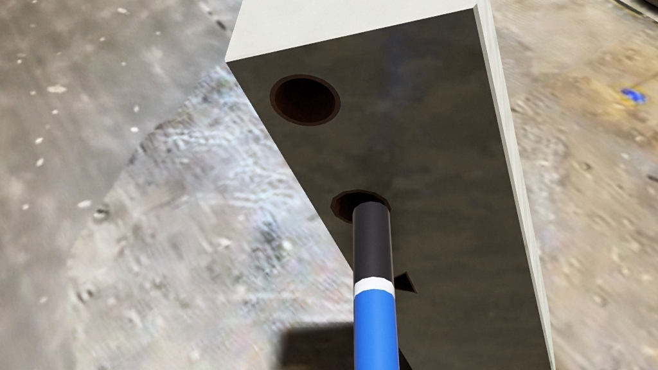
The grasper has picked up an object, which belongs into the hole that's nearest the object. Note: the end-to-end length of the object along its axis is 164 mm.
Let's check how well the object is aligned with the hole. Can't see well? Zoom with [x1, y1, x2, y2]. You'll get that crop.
[280, 170, 480, 370]
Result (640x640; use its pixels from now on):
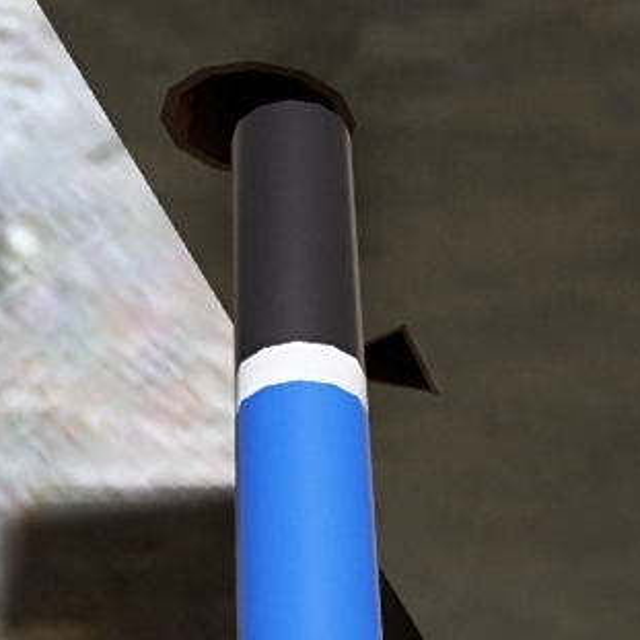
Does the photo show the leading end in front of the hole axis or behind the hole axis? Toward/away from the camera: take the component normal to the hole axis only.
in front
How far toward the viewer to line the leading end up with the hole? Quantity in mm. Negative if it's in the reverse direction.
-4.1
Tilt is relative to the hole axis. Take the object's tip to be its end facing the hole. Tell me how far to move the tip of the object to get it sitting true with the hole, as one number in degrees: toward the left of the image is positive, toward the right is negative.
-5°
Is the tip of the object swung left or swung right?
It's swung left.
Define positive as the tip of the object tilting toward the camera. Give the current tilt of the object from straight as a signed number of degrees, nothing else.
-6
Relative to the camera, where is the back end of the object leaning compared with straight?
Toward the camera
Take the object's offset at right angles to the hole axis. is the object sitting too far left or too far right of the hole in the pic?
too far right
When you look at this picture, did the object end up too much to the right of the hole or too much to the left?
right
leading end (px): [290, 122]
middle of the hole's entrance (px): [257, 121]
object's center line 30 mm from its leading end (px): [305, 534]
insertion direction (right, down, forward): [0.11, -0.78, 0.61]
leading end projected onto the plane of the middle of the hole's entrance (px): [292, 87]
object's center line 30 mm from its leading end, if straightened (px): [254, 556]
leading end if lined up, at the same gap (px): [254, 155]
